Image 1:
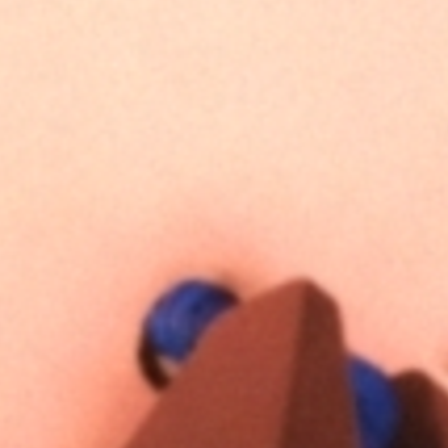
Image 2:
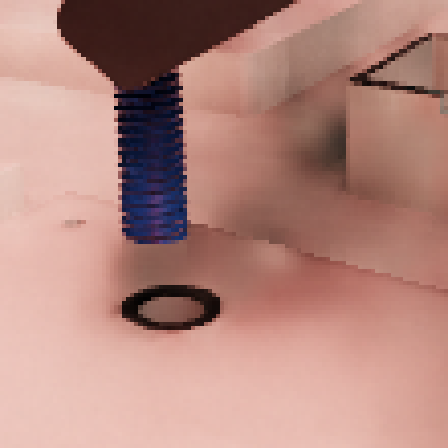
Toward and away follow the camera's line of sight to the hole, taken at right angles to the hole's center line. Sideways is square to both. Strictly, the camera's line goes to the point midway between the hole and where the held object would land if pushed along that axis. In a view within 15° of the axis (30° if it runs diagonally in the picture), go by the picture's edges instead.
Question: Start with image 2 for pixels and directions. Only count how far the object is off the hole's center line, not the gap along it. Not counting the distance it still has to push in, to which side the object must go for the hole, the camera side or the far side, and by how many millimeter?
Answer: To the far side, 9.9 mm.

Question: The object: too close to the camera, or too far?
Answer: Too close

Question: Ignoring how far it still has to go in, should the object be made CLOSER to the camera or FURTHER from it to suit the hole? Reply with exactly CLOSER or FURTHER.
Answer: FURTHER

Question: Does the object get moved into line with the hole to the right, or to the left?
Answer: right

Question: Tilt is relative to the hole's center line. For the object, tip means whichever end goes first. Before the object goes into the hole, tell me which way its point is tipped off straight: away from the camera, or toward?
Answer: Toward
